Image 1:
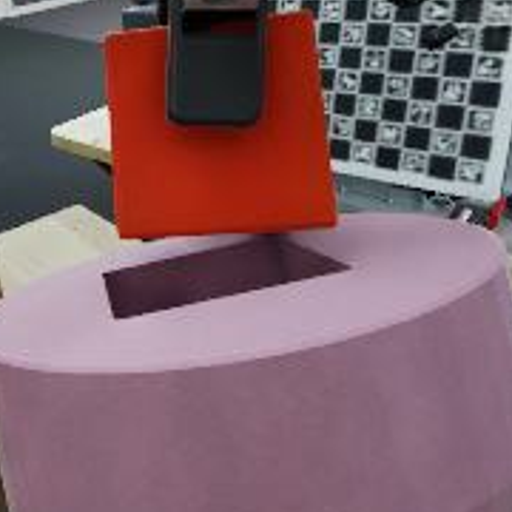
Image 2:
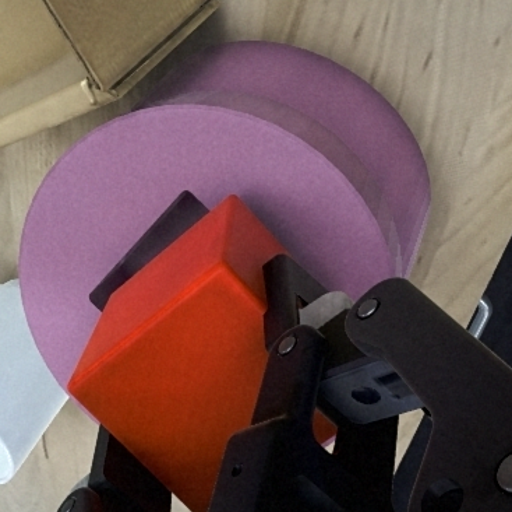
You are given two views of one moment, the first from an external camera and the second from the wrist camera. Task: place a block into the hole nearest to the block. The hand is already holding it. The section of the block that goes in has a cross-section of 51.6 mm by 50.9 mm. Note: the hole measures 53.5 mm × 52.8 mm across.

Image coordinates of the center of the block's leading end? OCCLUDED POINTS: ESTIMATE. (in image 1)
[215, 231]
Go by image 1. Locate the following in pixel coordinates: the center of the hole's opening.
[207, 271]
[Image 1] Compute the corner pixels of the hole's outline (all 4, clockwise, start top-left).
[102, 272], [275, 234], [356, 268], [113, 321]
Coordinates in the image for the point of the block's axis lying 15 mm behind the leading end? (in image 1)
[210, 176]
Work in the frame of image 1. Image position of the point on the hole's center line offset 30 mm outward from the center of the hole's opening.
[179, 158]
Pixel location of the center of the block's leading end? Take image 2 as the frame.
[226, 304]
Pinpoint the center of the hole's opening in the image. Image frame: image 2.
[193, 302]
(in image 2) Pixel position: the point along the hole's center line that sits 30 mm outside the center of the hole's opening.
[163, 344]
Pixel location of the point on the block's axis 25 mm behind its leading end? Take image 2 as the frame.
[220, 344]
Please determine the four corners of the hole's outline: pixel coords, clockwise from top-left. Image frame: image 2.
[185, 187], [312, 308], [200, 407], [86, 297]
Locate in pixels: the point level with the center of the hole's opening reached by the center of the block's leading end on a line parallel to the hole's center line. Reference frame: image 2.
[232, 295]
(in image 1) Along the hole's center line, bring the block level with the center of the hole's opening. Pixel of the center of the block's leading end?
[222, 257]
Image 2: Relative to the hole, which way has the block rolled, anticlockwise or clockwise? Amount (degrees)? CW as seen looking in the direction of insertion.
7° clockwise
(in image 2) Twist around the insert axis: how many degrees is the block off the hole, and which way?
7°, clockwise
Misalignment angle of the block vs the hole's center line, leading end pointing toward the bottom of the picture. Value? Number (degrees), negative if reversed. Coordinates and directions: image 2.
-1
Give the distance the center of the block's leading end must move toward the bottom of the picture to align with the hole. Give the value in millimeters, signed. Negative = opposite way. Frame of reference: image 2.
4.2
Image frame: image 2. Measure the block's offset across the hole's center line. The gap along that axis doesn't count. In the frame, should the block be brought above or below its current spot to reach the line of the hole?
Below
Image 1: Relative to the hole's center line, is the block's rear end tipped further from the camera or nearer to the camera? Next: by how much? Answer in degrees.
7° further
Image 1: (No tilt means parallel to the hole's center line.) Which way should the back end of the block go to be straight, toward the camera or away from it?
Toward the camera, by 7°.
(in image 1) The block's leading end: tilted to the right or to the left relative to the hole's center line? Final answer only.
left
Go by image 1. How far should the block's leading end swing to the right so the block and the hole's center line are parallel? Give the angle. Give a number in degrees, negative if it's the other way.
8
